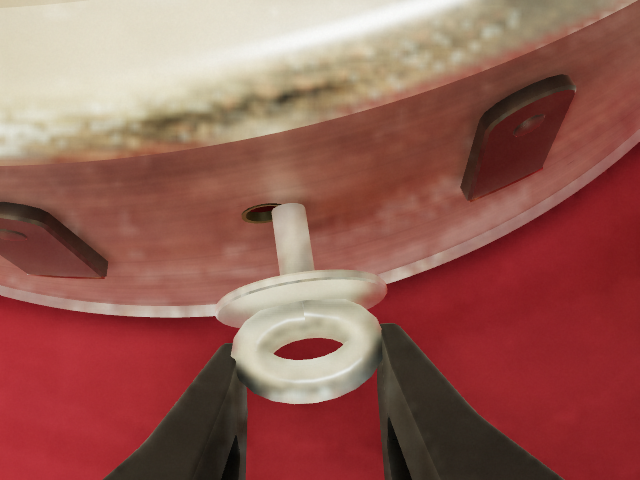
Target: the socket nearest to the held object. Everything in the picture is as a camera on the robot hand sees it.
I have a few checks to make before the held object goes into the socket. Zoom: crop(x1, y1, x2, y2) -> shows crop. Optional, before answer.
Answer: crop(120, 90, 430, 400)
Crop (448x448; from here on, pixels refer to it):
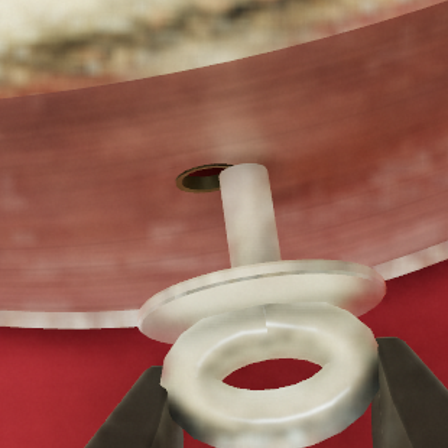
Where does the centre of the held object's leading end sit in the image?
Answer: (243,173)
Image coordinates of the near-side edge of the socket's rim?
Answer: (207,170)
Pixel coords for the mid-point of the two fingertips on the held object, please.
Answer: (275,393)
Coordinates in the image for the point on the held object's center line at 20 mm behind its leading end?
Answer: (267,343)
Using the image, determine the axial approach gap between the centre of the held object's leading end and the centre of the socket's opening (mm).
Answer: 1.3 mm
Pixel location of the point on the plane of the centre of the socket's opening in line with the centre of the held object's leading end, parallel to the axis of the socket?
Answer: (241,162)
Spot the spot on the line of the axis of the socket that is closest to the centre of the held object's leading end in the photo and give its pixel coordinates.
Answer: (210,190)
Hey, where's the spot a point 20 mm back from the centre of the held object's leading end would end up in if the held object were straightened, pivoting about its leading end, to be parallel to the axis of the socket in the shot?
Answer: (271,342)
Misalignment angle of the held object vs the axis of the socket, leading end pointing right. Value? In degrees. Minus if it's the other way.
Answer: 1
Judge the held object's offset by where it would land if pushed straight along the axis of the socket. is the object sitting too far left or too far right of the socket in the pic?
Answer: too far right
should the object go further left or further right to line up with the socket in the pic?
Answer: further left
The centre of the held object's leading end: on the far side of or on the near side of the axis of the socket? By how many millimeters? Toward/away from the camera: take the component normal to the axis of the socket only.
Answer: Near side, 3.8 mm
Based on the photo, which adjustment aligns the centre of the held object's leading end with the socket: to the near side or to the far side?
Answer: Far side
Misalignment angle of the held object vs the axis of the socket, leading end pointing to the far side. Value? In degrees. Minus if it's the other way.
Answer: 1
